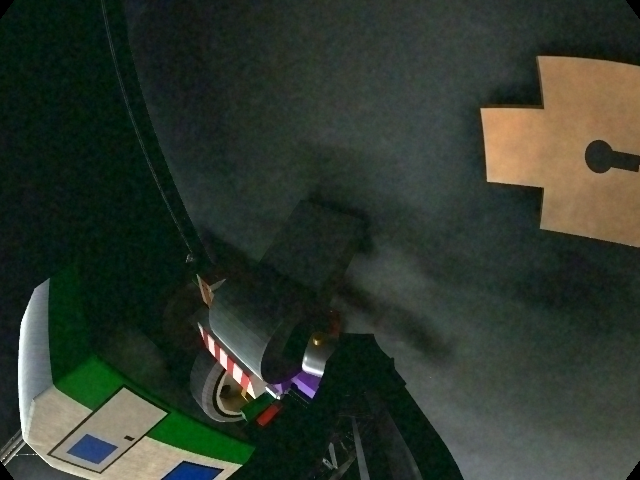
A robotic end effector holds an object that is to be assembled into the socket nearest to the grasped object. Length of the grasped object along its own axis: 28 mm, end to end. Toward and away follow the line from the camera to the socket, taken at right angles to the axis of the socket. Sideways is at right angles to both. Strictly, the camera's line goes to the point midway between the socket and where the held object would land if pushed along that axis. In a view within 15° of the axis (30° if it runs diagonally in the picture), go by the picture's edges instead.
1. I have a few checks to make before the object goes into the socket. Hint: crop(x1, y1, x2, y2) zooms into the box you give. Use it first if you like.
crop(240, 300, 340, 400)
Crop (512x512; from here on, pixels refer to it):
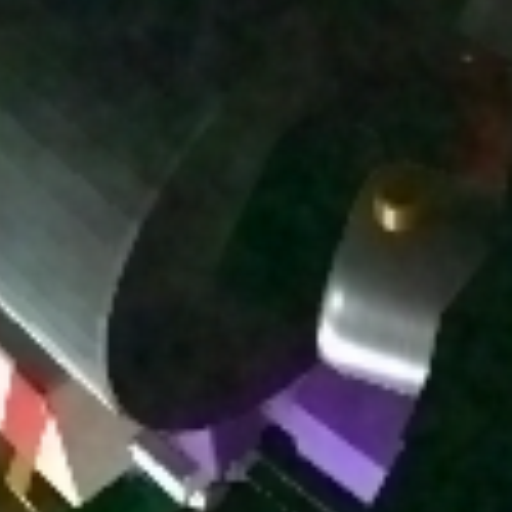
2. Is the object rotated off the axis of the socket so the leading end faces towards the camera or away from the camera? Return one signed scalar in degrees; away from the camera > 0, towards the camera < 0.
-13
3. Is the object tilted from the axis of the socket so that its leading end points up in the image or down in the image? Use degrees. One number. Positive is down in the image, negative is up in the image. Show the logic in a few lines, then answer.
Leading end at [353, 260]
10 mm back along its center line: [465, 293]
If it were straight, that would be at [443, 322]
The difference has a component of 36.1 px up in the image
At about 11.72 px/mm, that's 36.1 / 11.72 = 3.1 mm
Its rear end leans asin(3.1 / 10) = 18° that way, so its leading end points down in the image
Answer: 18
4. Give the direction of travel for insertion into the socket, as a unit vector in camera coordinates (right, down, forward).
[-0.76, -0.33, 0.56]
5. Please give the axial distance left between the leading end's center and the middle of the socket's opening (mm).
5.7 mm
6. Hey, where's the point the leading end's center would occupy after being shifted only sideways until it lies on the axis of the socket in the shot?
[352, 263]
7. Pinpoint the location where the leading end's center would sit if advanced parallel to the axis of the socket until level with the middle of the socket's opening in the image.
[305, 226]
